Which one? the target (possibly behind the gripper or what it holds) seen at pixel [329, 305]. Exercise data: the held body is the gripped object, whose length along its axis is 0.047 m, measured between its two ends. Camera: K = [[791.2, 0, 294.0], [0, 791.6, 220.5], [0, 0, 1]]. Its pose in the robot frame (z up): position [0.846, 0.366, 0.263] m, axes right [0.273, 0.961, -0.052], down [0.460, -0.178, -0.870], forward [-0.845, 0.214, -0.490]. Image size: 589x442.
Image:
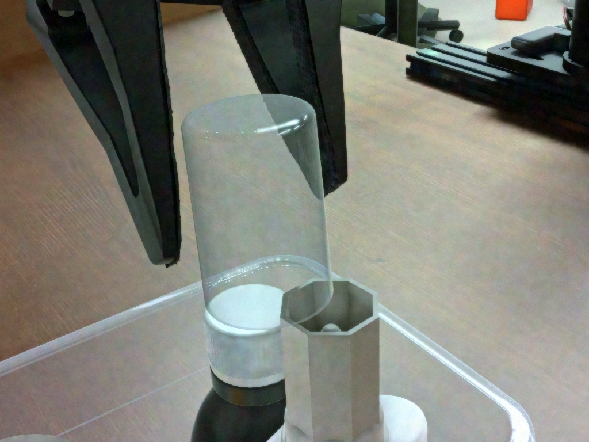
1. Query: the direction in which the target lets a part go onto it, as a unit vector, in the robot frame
[0.00, 0.00, -1.00]
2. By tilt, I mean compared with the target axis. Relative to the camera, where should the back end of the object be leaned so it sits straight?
Toward the camera
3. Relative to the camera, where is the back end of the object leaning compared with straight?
Away from the camera
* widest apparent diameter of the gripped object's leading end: 129 px
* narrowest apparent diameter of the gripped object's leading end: 66 px
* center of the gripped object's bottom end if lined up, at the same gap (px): (329,289)
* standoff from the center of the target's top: 5 mm
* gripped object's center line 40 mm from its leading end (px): (251,141)
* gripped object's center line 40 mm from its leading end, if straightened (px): (257,144)
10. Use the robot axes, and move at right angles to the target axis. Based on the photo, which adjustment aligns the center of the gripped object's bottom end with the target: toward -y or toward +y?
+y
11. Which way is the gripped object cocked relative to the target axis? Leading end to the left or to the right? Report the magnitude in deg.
right, 2°
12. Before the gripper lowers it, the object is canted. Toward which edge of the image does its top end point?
Left
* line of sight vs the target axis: 54°
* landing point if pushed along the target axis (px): (270,309)
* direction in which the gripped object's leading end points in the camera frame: [0.09, 0.90, 0.44]
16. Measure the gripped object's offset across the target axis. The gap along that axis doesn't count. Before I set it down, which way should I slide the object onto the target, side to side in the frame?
Right
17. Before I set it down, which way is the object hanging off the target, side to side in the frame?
Left
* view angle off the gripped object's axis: 59°
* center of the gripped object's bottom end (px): (269,294)
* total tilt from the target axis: 4°
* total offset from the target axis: 15 mm
